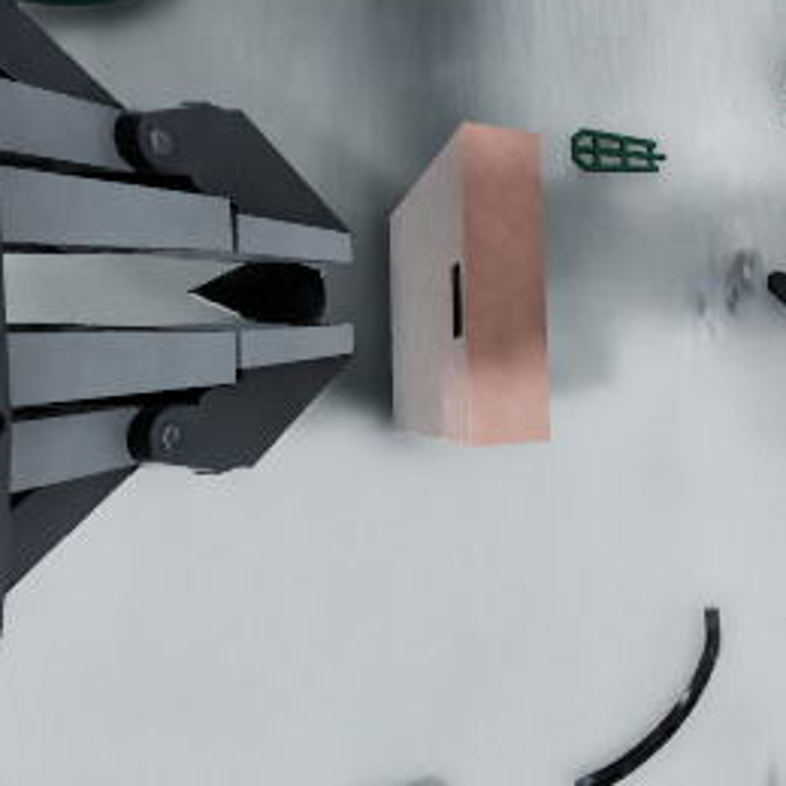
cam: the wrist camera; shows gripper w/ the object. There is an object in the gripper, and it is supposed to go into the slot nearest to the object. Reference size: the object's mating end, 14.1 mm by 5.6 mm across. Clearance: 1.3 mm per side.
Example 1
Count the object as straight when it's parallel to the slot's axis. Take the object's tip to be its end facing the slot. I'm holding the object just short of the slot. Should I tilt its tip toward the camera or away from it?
Away from the camera.

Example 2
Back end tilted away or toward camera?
away
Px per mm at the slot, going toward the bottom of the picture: 4.4

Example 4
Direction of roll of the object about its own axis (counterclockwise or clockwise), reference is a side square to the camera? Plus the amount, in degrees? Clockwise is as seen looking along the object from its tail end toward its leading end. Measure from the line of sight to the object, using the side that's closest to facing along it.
Counterclockwise, 15°

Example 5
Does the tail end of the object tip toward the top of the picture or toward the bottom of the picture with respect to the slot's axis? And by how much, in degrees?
0°

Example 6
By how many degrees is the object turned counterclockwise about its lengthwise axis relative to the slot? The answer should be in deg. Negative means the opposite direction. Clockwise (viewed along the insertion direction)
8

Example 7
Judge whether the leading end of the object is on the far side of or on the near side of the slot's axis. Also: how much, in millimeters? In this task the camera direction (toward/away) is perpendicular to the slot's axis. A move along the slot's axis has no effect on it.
Hard to tell from this view: somewhere between 0.0 mm and 12.0 mm to the far side. A closer look or another angle would help.
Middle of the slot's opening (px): (456, 300)
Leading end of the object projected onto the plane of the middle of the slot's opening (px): (453, 299)

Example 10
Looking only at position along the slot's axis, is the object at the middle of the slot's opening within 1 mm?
No
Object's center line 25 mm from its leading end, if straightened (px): (186, 292)
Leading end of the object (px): (327, 296)
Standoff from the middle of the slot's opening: 26.5 mm
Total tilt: 14°
